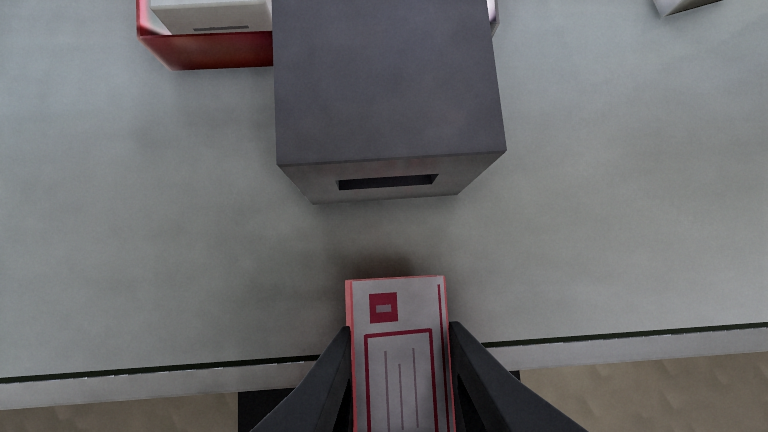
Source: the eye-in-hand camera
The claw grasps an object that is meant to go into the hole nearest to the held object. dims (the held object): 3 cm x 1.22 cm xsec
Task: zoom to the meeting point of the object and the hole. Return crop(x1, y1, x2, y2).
crop(260, 82, 610, 432)
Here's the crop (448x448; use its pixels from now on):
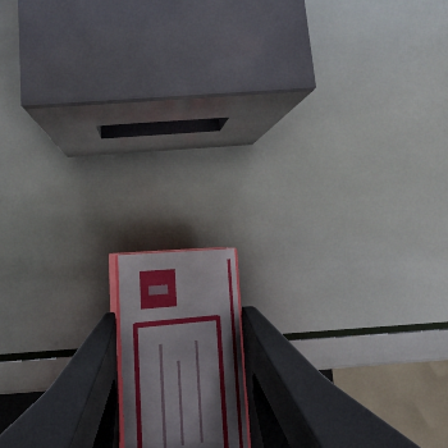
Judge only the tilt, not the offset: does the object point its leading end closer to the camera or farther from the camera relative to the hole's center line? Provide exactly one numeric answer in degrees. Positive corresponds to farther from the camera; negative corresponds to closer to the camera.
-1
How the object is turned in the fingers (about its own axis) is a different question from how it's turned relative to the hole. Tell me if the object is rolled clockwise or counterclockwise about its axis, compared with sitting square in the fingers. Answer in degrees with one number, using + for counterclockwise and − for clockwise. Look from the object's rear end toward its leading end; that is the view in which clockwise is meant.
-15
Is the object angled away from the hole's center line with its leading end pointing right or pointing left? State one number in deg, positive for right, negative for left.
2
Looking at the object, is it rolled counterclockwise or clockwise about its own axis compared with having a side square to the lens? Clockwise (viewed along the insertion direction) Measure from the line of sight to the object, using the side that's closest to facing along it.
clockwise
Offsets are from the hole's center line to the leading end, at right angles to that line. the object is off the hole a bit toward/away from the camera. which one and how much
away, 6.2 mm
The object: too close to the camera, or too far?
Too far
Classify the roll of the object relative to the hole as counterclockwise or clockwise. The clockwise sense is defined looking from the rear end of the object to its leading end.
clockwise
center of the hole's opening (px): (161, 128)
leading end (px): (171, 250)
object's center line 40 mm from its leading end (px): (180, 421)
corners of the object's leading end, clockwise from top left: (108, 253), (219, 247), (237, 248), (115, 255)
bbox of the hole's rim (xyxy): [95, 117, 229, 138]
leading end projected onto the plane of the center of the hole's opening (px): (162, 134)
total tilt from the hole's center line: 2 degrees
